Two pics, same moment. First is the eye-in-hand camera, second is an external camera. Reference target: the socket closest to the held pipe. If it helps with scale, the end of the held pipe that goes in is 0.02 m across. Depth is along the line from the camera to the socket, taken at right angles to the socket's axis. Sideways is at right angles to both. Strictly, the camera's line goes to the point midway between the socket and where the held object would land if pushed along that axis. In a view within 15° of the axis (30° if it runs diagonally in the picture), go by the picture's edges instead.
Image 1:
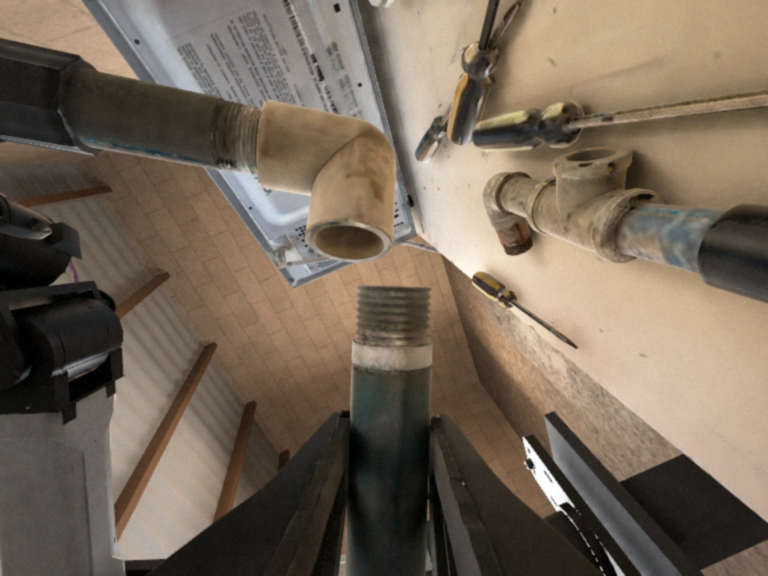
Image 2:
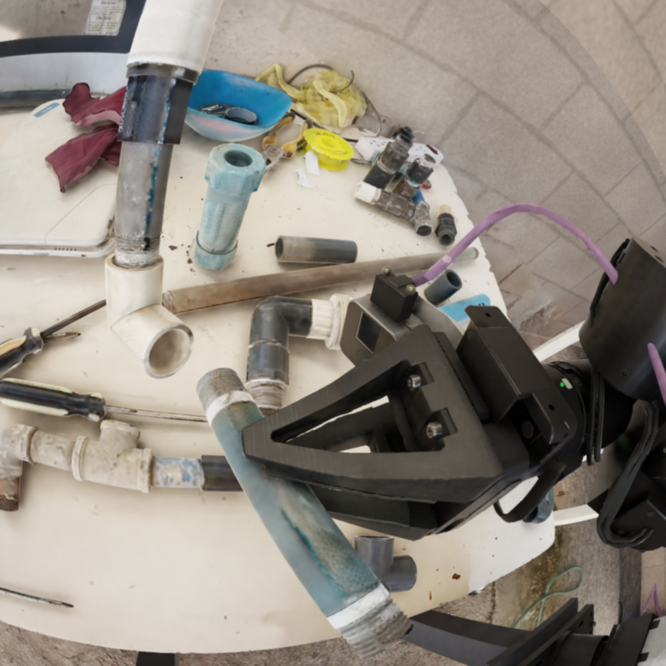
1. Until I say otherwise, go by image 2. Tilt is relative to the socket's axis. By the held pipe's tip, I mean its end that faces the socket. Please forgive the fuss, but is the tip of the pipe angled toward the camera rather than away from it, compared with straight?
No

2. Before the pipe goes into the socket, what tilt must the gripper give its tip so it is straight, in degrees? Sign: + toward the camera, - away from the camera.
+9°

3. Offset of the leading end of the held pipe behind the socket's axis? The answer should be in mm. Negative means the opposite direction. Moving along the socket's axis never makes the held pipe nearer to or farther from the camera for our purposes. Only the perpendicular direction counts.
+17.4
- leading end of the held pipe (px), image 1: [393, 286]
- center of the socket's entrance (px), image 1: [349, 244]
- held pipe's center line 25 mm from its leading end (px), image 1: [391, 380]
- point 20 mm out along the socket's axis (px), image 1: [343, 304]
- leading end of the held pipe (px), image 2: [217, 384]
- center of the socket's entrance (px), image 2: [169, 352]
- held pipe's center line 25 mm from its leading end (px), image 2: [240, 427]
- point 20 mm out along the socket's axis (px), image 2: [198, 377]
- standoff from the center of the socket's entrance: 17.7 mm
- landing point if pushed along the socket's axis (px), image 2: [192, 363]
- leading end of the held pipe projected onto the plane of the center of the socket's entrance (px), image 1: [396, 228]
